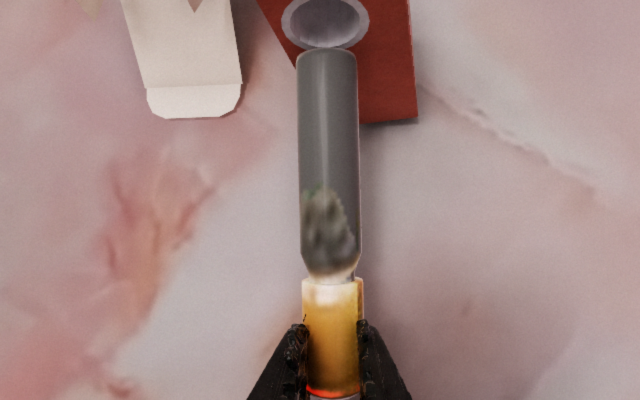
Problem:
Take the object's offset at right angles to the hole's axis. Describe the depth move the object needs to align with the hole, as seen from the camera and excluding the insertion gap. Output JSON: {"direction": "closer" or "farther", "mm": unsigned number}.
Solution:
{"direction": "closer", "mm": 8.4}

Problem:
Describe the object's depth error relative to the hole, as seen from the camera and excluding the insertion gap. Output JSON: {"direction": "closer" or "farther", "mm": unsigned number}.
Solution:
{"direction": "farther", "mm": 8.4}

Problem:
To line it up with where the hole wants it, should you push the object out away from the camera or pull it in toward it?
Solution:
Pull in

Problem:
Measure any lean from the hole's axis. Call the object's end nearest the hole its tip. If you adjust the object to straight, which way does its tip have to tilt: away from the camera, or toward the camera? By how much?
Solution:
Away from the camera, 16.0 degrees

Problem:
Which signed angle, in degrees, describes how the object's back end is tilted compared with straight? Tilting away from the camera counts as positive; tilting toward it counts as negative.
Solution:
+16.0°

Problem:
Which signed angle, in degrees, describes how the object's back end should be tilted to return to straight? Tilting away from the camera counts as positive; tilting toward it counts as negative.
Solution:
-16.0°
